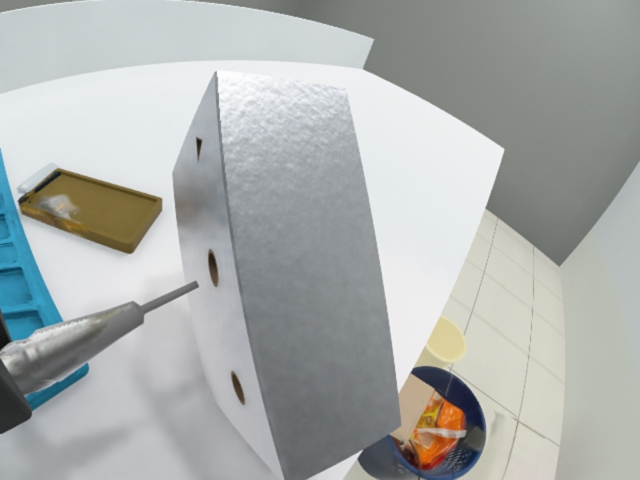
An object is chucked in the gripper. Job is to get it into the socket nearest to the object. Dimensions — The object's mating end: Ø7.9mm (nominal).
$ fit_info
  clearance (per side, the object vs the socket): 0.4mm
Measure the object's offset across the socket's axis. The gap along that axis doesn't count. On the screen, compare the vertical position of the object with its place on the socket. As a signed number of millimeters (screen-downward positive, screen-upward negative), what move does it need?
-4 mm
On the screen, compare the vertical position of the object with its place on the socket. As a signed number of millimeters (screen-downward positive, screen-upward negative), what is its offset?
+4 mm
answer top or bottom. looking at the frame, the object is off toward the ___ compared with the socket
bottom
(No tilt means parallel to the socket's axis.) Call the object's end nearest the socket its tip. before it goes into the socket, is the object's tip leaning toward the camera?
no
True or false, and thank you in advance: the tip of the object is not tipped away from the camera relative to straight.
False
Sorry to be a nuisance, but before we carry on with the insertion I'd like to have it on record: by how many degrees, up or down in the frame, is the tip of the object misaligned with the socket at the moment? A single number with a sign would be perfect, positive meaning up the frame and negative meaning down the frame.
+15°
